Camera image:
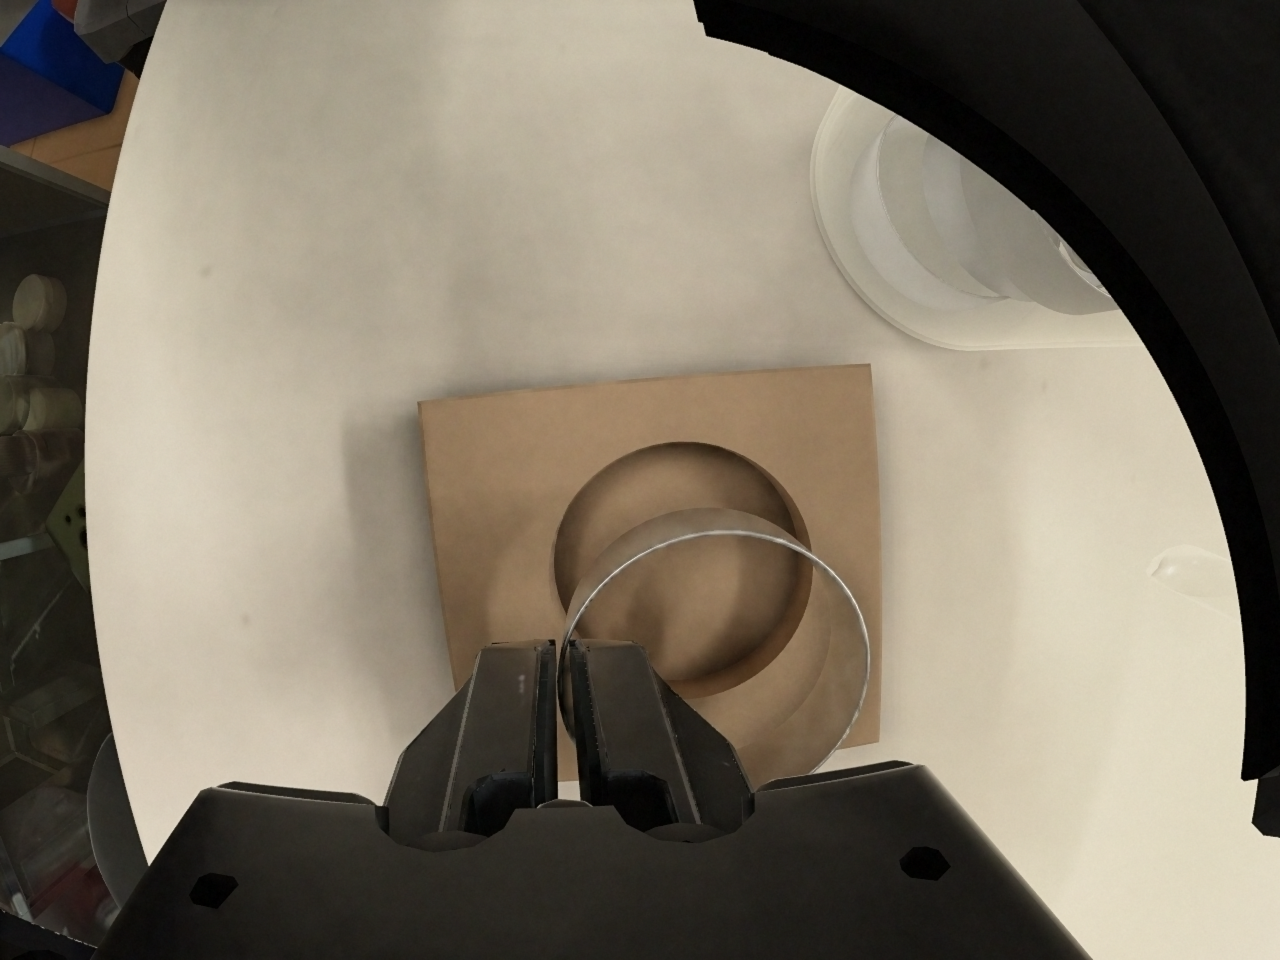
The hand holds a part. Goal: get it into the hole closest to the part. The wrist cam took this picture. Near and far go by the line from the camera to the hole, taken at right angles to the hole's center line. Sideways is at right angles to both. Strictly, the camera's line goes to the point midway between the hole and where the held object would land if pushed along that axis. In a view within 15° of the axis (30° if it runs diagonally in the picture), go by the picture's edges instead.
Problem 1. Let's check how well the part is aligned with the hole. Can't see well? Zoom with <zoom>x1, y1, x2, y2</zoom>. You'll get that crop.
<zoom>400, 390, 920, 910</zoom>
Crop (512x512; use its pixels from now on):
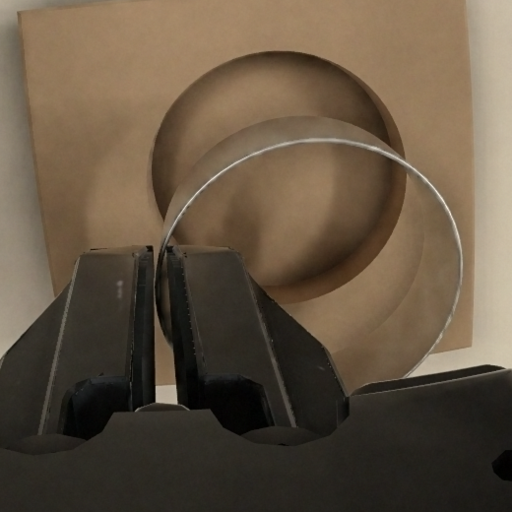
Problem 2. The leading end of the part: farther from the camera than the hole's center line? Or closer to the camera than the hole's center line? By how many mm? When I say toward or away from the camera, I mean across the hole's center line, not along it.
farther, 9.0 mm
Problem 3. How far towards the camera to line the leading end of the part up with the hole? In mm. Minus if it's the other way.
9.0
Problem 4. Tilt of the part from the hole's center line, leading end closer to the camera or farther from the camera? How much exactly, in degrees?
closer, 3 degrees
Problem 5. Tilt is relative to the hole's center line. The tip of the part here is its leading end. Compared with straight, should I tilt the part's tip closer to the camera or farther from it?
Farther from the camera.
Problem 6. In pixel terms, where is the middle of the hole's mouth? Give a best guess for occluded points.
(278, 183)
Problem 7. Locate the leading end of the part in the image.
(298, 248)
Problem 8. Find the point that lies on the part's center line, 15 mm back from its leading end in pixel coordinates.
(311, 285)
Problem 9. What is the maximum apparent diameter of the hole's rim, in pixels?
261 px
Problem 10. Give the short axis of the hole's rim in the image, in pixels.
251 px
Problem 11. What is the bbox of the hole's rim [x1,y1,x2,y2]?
[147, 51, 406, 304]
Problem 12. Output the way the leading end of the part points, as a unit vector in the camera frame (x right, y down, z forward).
[-0.05, -0.14, 0.99]
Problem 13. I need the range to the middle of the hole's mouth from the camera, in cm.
12.3 cm
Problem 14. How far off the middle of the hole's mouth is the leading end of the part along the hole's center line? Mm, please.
Hard to tell when looking along the axis: probably 3 to 16 mm. A side view would help.
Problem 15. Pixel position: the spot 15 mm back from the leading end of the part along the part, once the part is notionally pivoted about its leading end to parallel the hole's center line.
(310, 280)
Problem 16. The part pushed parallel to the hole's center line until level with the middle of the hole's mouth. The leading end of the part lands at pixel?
(290, 227)
